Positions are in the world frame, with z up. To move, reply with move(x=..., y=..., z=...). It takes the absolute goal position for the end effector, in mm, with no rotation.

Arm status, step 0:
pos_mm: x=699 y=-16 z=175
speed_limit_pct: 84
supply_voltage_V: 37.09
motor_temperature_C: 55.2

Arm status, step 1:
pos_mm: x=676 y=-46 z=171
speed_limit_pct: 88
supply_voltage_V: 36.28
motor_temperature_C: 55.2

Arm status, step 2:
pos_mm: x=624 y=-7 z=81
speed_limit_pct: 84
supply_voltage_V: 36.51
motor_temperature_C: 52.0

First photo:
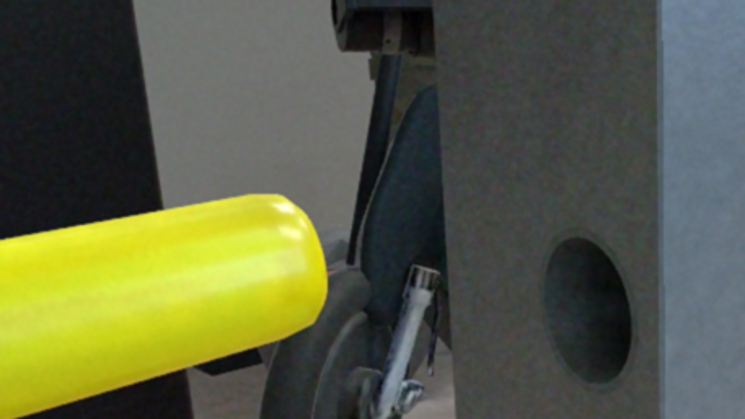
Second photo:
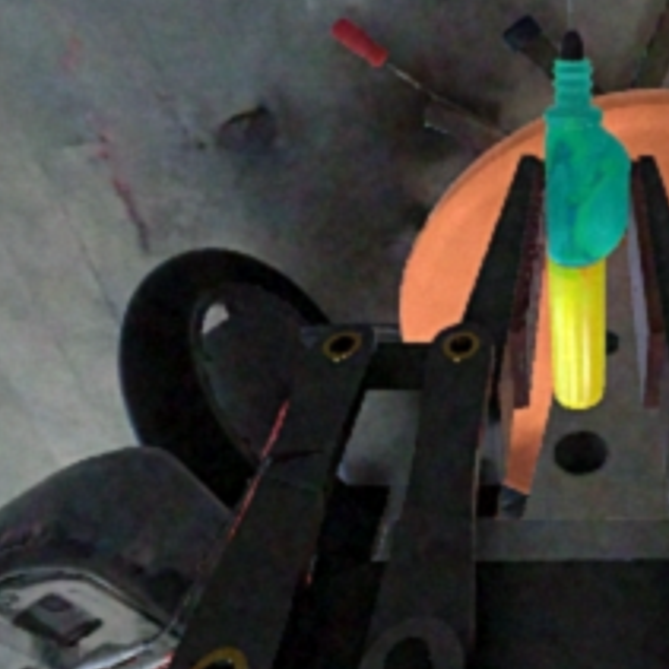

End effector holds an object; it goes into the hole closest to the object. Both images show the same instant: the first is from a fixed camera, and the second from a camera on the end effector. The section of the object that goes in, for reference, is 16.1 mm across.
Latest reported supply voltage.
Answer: 36.51 V
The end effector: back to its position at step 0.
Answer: move(x=699, y=-16, z=175)
